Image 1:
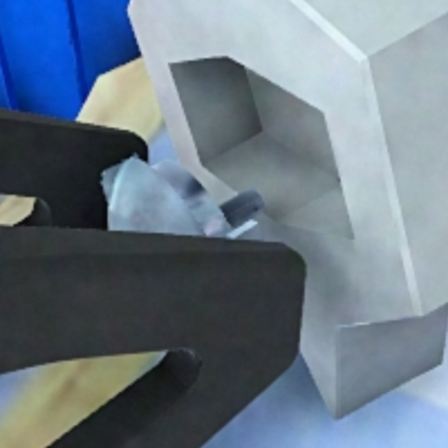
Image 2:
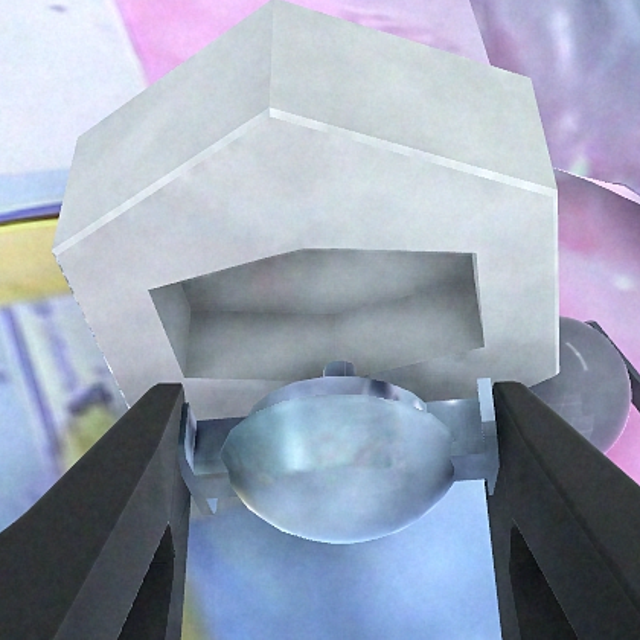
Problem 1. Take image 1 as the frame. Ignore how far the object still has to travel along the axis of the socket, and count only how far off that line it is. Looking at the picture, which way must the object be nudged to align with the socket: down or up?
Up
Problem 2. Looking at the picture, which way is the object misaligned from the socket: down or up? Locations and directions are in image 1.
Down
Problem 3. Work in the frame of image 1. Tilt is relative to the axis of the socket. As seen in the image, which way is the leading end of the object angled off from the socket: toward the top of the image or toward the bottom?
top
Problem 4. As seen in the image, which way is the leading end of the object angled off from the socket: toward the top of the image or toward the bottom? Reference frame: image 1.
top
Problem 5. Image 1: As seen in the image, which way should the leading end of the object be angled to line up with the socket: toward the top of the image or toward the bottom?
bottom
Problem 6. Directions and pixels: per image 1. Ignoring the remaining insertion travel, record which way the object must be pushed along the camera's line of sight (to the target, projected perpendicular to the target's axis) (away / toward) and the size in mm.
Toward, 2.2 mm
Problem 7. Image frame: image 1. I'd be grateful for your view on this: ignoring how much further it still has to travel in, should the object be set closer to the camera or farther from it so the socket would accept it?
closer
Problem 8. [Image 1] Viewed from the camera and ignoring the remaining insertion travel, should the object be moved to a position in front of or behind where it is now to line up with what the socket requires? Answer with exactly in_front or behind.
in_front
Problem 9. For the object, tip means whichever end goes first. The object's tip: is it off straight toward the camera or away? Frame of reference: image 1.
Toward, by 2°.
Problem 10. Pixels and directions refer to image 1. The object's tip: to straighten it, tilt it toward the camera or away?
Away, by 2°.
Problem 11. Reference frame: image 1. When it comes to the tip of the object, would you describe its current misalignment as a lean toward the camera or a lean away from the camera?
Toward
